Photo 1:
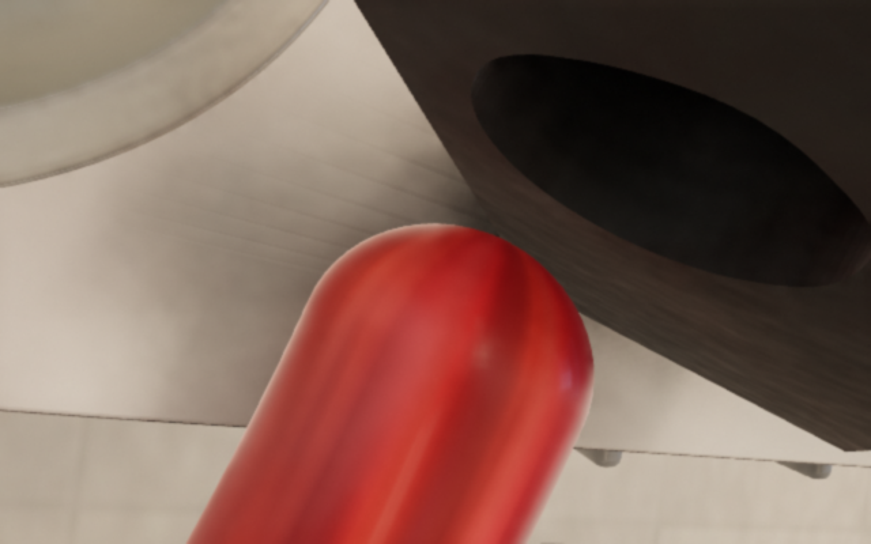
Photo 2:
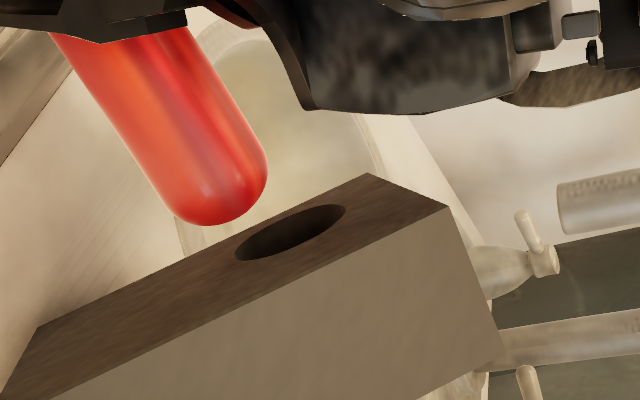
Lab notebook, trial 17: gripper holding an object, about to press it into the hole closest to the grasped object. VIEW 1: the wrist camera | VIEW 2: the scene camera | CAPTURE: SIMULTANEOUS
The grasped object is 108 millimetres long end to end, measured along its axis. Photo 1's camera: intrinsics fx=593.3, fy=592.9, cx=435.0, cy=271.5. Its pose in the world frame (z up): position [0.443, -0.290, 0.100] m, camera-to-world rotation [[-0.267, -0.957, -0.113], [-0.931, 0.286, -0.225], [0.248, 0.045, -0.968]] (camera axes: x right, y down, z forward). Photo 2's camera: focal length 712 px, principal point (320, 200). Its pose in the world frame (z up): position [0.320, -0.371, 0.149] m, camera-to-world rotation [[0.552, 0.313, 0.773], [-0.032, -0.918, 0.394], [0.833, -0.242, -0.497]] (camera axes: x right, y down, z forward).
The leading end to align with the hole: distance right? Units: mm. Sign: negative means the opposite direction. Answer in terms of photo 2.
8.0

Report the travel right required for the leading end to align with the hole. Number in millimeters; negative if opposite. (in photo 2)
8.0

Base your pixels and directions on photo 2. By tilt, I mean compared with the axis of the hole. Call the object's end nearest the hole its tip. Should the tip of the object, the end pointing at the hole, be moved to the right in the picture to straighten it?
No

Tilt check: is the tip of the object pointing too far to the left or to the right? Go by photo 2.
right

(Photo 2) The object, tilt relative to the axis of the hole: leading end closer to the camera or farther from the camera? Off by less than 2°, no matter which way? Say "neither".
closer

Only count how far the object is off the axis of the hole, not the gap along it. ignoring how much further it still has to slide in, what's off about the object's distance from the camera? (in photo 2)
it's too far

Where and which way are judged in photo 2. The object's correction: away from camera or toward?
Toward the camera.
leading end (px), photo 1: (525, 252)
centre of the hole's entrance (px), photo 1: (642, 184)
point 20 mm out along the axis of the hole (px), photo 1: (496, 434)
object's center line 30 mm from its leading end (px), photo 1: (336, 520)
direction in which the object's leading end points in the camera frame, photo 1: [0.56, -0.82, -0.12]
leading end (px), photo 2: (243, 214)
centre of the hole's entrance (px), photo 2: (289, 230)
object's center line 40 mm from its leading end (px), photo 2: (139, 67)
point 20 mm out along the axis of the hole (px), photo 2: (252, 148)
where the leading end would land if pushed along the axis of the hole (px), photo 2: (254, 239)
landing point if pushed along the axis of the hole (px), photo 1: (562, 190)

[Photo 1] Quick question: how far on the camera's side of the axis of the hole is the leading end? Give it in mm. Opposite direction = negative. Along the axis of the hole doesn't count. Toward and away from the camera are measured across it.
-9.3

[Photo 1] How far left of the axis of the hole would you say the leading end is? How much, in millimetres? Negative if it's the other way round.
5.0

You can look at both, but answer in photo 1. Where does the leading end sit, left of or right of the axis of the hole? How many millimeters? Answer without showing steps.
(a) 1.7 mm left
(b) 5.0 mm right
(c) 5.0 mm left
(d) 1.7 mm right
c
